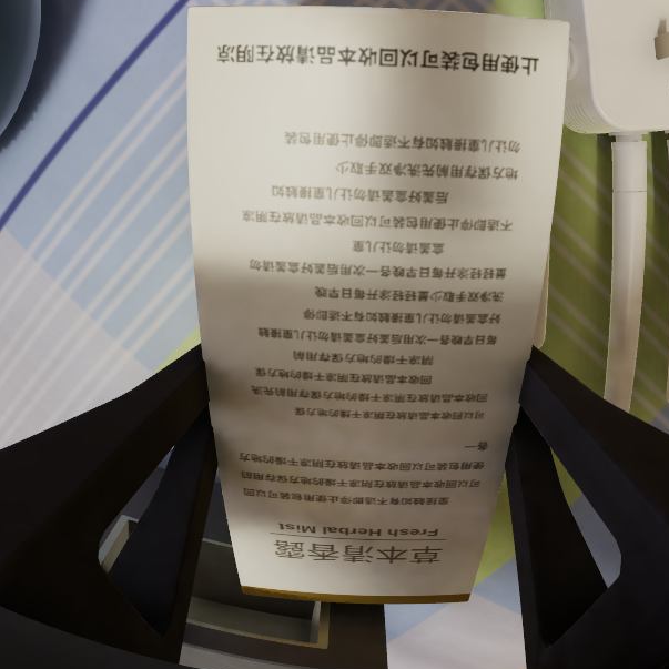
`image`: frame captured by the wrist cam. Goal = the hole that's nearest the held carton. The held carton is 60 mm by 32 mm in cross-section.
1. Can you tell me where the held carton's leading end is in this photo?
(356, 559)
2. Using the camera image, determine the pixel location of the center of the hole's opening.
(211, 581)
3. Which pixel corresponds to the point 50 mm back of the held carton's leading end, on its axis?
(361, 437)
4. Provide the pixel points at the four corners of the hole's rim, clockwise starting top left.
(128, 519), (323, 564), (317, 644), (86, 586)
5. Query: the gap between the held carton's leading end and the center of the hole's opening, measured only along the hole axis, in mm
8.8 mm
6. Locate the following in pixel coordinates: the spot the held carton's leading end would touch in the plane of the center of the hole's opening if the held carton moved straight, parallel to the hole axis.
(351, 579)
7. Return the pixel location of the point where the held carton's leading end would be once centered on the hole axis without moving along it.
(212, 560)
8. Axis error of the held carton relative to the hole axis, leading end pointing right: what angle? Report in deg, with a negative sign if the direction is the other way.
8
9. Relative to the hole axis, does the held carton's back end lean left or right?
Left
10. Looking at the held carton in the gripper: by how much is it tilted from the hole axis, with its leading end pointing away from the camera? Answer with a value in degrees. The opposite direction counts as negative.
11
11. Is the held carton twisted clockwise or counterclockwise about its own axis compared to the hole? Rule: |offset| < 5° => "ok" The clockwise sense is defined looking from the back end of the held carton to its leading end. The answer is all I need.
ok
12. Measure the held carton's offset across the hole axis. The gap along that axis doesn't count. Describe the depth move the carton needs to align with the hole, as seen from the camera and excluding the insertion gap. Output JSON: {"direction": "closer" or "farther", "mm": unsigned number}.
{"direction": "closer", "mm": 11.1}
